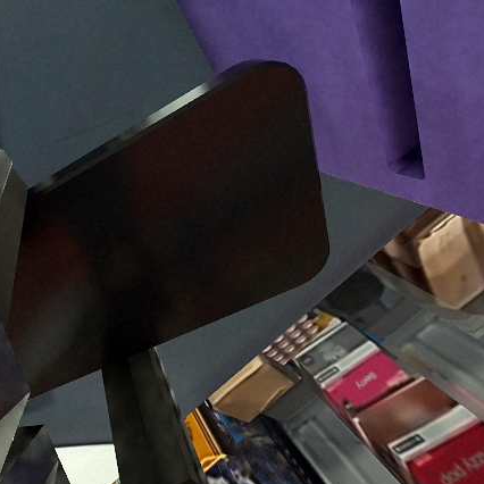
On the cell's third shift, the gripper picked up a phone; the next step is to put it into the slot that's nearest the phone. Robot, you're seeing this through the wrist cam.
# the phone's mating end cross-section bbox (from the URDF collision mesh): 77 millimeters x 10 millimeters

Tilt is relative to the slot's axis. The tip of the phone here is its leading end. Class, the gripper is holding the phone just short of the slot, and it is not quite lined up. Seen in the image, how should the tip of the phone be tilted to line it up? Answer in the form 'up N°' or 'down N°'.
up 15°
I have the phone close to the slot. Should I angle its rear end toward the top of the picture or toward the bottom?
Bottom
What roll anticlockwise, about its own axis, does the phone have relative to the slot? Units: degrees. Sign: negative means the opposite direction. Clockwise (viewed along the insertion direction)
1
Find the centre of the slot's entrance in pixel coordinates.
[388, 77]
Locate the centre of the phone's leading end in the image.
[312, 177]
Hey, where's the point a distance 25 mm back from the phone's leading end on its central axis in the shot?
[229, 217]
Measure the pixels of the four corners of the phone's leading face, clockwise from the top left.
[283, 64], [307, 68], [333, 260], [314, 244]
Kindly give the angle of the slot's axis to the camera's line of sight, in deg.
53
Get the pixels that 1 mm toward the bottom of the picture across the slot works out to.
3.8
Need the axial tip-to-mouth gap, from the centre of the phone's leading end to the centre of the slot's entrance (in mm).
32
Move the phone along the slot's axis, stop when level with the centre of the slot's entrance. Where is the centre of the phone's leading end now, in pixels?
[410, 95]
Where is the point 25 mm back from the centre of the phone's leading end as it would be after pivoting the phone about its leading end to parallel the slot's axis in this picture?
[242, 235]
